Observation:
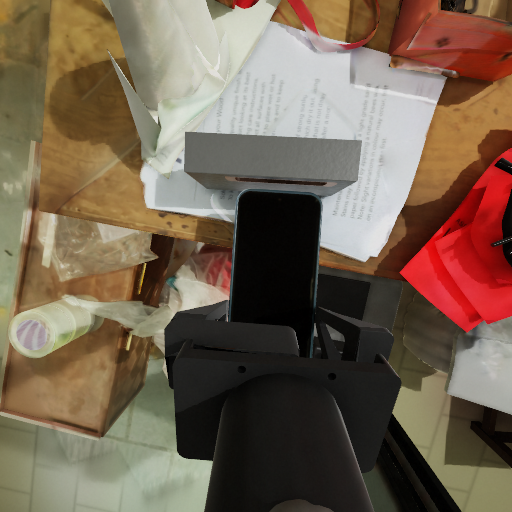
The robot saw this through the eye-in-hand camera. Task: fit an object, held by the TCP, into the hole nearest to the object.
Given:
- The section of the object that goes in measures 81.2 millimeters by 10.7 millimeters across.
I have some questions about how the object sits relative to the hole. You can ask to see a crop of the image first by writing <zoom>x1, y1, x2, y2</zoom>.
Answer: <zoom>150, 100, 370, 320</zoom>
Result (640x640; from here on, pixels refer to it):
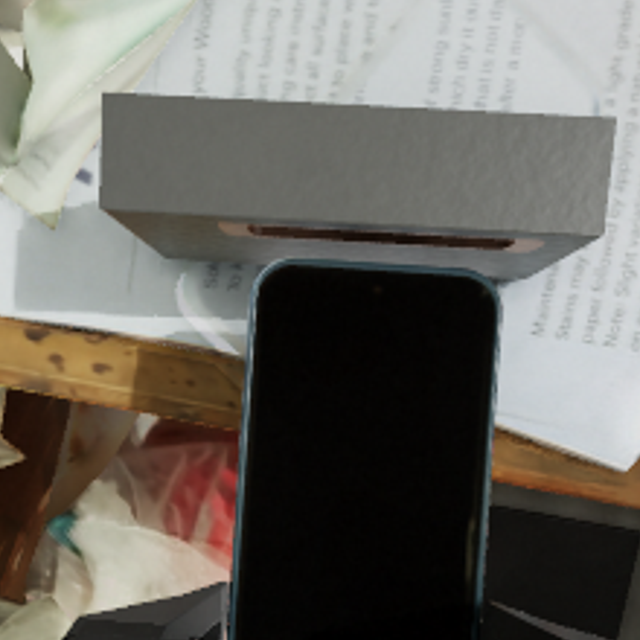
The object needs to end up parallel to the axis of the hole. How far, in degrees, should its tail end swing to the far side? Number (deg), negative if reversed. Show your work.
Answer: If it were straight, the object would be seen about 79° from end-on
It's seen about 74° from end-on
Its tail end leans 79 - 74 = 5° to the near side, so its leading end points to the far side
Answer: +5
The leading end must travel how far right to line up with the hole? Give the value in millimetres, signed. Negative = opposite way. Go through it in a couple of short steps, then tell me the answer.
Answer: Leading end at (377, 265), hole at (378, 237)
Gap along the axis ≈ 8.6 mm
Pushed straight in, it lands at (379, 237)
Its miss has a component of 0.4 px right
Scale that way ≈ 3.11 px/mm
Offset = 0.4 / 3.11 = 0.1 mm
Answer: -0.1
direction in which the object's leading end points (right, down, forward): [0.07, -1.00, -0.01]
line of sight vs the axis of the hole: 77 degrees
